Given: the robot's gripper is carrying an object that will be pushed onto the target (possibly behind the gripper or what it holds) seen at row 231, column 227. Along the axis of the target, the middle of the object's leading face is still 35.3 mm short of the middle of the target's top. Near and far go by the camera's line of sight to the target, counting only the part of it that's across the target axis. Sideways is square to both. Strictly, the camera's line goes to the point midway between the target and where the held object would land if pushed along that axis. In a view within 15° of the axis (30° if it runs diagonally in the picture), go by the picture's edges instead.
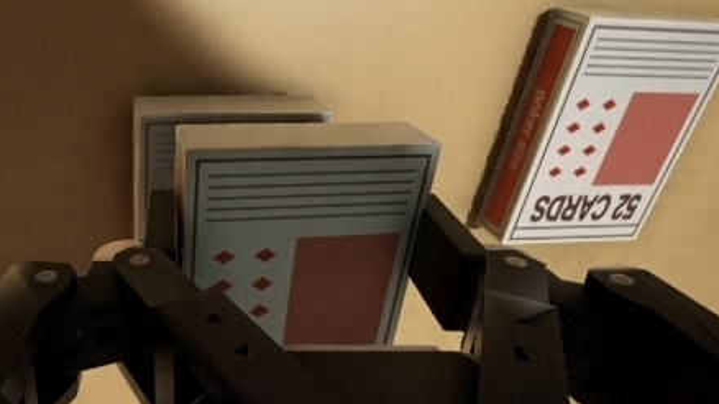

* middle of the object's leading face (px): (278,264)
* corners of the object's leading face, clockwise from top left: (175,123), (409,120), (355,369), (169,384)
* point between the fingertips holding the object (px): (286,215)
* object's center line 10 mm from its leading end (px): (288,283)
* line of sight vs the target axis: 34 degrees
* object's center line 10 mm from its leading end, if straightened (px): (288,284)
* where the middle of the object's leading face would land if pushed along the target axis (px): (249,207)
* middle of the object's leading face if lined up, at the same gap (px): (252,291)
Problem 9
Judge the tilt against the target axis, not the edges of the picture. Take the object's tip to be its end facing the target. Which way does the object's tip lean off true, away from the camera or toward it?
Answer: Away
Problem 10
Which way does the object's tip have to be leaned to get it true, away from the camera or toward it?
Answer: Toward
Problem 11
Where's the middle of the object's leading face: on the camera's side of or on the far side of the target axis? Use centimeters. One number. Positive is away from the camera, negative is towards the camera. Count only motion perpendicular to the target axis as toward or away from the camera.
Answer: -0.5
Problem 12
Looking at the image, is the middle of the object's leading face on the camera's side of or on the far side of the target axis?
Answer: camera's side
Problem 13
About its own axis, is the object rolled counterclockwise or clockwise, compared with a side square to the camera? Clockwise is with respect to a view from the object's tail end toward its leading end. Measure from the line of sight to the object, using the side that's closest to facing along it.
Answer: clockwise
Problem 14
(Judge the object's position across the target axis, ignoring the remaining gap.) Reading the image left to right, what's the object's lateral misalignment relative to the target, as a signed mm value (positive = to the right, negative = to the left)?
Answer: +11 mm
